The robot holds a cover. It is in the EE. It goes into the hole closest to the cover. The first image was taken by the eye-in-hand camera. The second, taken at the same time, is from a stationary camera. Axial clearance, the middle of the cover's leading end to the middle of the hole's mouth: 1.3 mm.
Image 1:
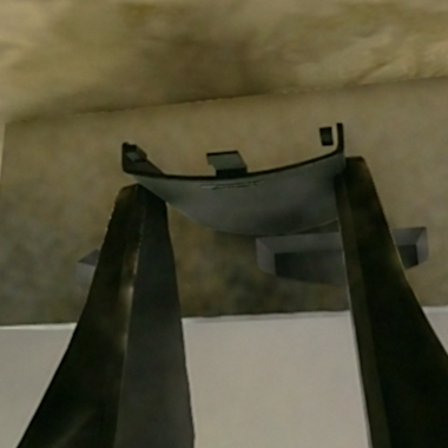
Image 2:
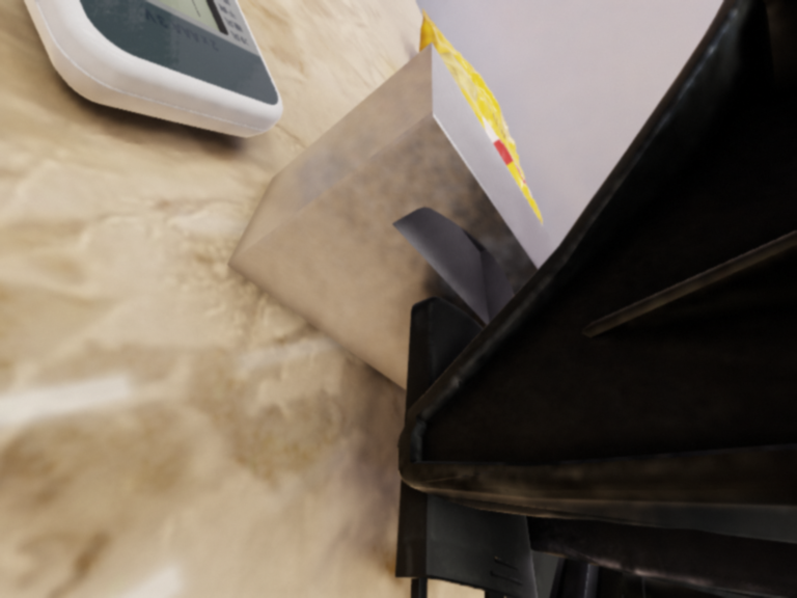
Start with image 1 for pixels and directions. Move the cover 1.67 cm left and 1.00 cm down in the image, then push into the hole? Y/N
No. That move goes the wrong way. Shift the cover 1.67 cm right and 1.00 cm down in the image. Then slide it straight in.
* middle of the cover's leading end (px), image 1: (273, 218)
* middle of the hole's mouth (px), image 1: (341, 257)
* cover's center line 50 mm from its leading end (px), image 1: (236, 167)
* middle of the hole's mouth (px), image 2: (470, 272)
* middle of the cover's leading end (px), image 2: (467, 328)
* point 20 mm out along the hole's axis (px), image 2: (478, 343)
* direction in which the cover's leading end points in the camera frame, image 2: [0.07, -0.73, 0.68]
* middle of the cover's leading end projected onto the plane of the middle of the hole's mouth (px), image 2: (466, 324)
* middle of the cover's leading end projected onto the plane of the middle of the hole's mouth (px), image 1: (274, 219)
